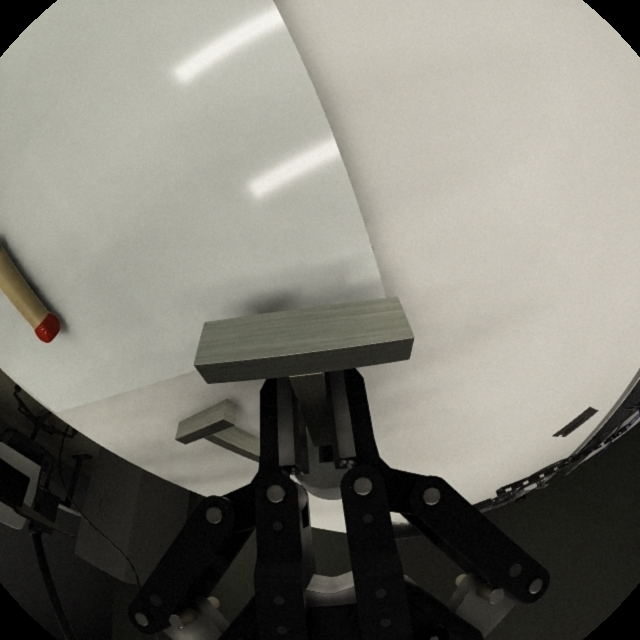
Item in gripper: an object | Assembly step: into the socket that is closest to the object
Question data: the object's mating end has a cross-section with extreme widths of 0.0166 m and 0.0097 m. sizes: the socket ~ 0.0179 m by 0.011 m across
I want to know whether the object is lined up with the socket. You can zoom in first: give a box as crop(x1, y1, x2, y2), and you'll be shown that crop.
crop(220, 300, 410, 490)
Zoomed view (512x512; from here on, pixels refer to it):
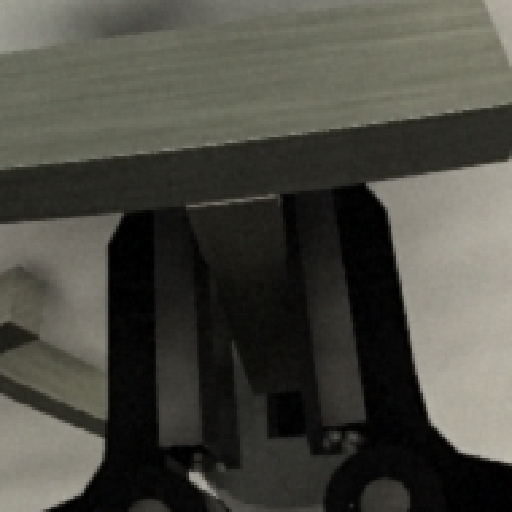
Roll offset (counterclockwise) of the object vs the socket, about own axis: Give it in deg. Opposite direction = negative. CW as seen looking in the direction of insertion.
2
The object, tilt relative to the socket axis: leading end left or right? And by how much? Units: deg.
1° left
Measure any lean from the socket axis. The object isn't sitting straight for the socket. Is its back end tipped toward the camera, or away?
Toward
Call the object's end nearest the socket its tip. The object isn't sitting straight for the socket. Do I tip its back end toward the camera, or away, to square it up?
Away
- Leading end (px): (277, 349)
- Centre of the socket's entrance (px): (293, 395)
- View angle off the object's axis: 23°
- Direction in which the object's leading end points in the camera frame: [0.10, 0.70, 0.71]
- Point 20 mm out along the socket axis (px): (280, 351)
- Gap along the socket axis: 22.2 mm
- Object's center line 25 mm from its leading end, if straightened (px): (256, 275)
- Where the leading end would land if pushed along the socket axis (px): (292, 398)
